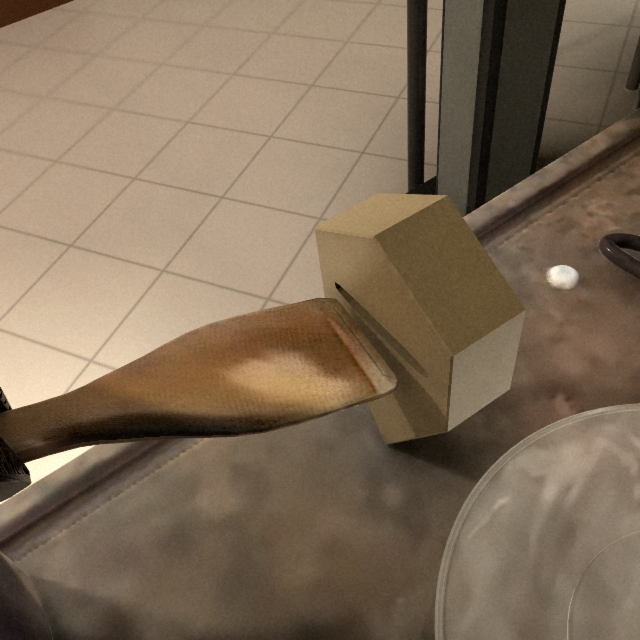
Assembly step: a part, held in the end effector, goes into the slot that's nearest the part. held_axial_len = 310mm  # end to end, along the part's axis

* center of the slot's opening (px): (378, 327)
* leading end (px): (365, 338)
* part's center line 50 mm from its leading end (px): (256, 369)
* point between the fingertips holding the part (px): (14, 462)
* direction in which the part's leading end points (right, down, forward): [0.88, -0.23, 0.42]
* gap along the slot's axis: 7 mm
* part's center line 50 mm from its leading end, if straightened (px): (264, 400)
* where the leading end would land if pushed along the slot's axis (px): (379, 330)

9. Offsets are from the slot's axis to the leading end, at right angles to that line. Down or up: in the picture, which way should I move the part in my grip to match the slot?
up

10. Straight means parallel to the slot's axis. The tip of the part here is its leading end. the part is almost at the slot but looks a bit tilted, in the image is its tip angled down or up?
its tip is angled down.

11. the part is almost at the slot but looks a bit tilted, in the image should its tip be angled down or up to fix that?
its tip should be angled up.

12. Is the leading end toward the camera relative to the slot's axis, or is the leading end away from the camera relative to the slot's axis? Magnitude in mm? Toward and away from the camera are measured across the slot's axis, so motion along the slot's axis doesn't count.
away, 1 mm

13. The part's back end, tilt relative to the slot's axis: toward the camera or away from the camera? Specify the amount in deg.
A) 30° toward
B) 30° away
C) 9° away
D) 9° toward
D

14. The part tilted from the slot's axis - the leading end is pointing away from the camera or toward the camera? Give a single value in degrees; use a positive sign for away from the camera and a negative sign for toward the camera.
9
